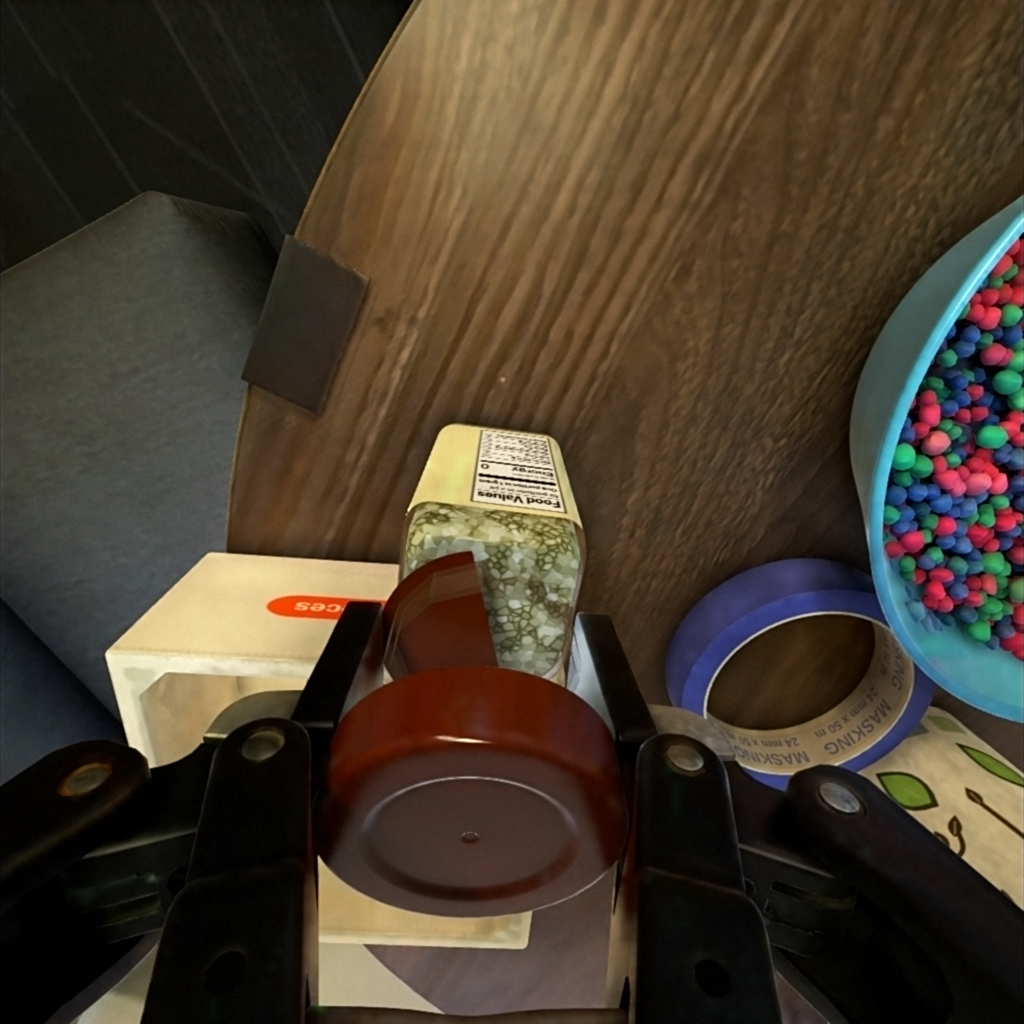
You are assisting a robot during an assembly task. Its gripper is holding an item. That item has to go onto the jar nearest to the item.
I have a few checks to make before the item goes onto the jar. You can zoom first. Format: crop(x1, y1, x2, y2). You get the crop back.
crop(230, 420, 740, 930)
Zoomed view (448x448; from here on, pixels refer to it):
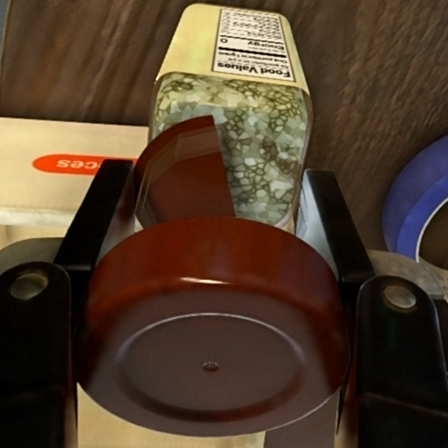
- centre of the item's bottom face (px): [213, 303]
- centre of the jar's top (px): [220, 221]
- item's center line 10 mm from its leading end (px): [211, 359]
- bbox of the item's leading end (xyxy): [87, 214, 338, 372]
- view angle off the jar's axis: 39.9 degrees
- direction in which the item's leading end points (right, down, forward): [-0.02, -0.51, 0.86]
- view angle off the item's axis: 55.0 degrees
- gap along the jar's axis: 22.4 mm
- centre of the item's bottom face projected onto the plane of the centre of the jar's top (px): [219, 220]

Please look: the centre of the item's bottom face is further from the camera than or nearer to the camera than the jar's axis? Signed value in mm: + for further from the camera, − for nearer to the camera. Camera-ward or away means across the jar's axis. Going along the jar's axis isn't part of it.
-0.3

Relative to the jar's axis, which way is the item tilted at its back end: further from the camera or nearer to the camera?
further
